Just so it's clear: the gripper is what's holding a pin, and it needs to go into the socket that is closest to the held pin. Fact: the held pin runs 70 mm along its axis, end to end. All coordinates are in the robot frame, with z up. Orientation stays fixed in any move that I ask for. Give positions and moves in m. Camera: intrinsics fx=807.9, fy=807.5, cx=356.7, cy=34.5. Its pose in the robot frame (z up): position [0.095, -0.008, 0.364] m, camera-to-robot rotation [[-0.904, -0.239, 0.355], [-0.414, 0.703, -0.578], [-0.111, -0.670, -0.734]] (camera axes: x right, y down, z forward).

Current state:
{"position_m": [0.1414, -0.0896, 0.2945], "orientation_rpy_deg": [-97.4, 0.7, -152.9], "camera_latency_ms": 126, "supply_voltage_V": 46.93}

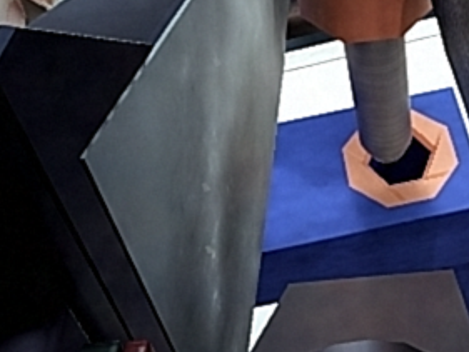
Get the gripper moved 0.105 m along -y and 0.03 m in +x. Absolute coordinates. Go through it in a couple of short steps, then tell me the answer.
Now at [0.1414, -0.0896, 0.2945]
Move by [0.0300, -0.1050, 0.0000]
x: 0.1414 + 0.0300 = 0.1714
y: -0.0896 - 0.1050 = -0.1946
z: 0.2945 + 0.0000 = 0.2945
Answer: [0.1714, -0.1946, 0.2945]

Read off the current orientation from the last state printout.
[-97.4, 0.7, -152.9]
